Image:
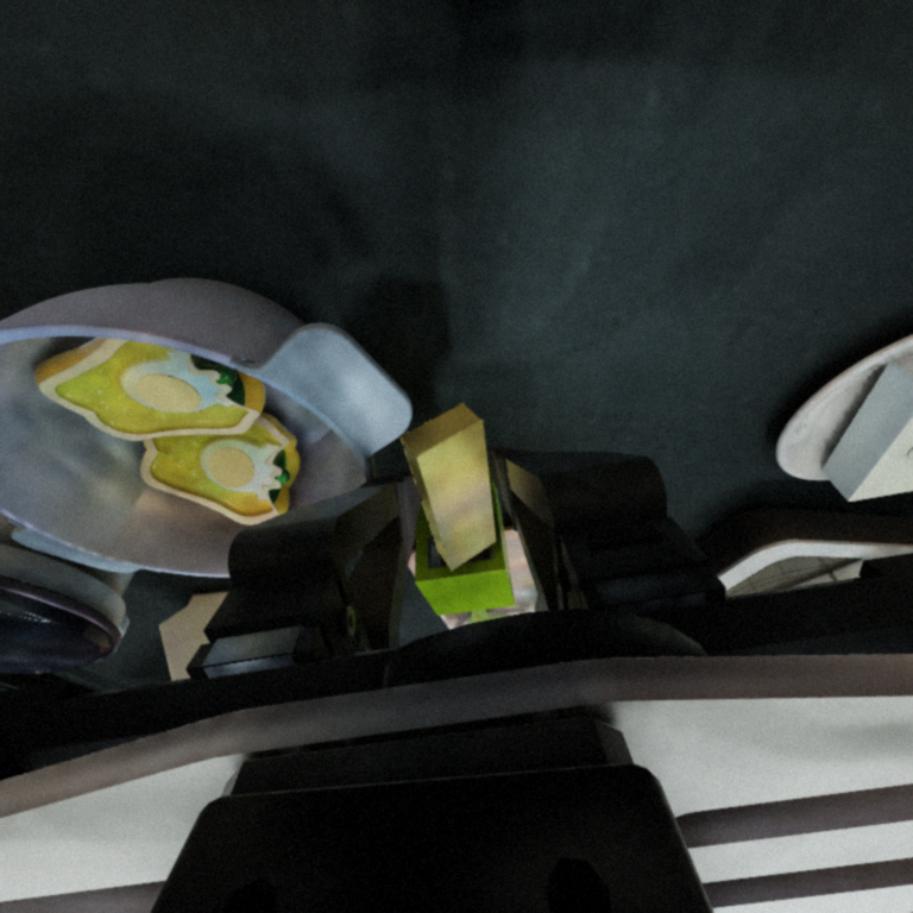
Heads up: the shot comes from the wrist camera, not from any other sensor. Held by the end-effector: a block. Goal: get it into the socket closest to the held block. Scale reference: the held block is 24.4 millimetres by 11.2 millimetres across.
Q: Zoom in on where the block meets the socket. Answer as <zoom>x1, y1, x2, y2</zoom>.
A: <zoom>340, 390, 570, 620</zoom>
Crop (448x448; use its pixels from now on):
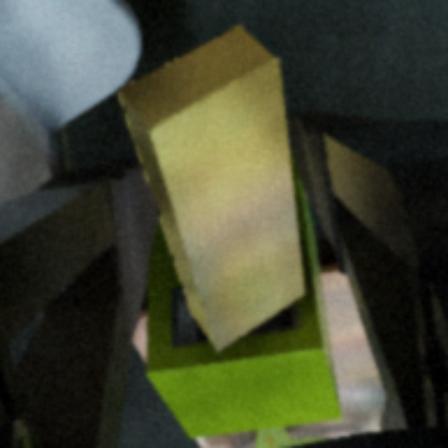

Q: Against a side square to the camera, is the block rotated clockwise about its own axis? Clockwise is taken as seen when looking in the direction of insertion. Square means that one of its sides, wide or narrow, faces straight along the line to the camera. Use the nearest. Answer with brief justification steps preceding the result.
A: Across its leading end, its midline runs from [204, 335] to [291, 278]
Square to the camera, that would run from [197, 318] to [300, 295]
So it's rolled about 23° counterclockwise
=> no

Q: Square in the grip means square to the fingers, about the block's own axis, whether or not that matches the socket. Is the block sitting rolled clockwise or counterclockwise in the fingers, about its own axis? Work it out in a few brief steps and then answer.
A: Across its leading end, its midline runs from [204, 335] to [291, 278]
Square in the fingers, that would run from [196, 314] to [301, 299]
So it's rolled about 28° counterclockwise
=> counterclockwise

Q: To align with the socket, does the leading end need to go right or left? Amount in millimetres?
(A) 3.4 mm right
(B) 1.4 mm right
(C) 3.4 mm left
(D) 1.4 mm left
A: C

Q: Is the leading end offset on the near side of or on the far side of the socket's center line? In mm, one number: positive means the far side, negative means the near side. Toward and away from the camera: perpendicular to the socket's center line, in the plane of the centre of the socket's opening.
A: -3.0

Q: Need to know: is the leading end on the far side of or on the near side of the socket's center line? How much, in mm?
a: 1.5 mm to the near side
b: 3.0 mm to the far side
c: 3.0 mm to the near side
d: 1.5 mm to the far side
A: c

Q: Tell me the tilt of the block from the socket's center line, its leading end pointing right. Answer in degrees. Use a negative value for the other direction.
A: -5

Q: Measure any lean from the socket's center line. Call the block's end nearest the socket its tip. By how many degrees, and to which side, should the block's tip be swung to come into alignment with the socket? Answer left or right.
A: 5 degrees, right

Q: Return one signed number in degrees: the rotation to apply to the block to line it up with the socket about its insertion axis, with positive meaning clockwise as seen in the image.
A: 30

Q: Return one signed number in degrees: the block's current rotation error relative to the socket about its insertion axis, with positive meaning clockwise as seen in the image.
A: -30

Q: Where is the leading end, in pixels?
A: [249, 306]

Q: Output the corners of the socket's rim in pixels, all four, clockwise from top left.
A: [177, 290], [287, 274], [293, 327], [178, 343]

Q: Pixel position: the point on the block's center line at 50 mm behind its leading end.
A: [220, 174]

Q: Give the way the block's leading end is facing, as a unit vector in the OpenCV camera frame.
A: [0.13, 0.66, 0.74]

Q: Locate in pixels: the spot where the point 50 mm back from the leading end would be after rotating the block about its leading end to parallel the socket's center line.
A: [199, 181]

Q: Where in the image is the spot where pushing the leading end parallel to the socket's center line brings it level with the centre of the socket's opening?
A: [251, 313]
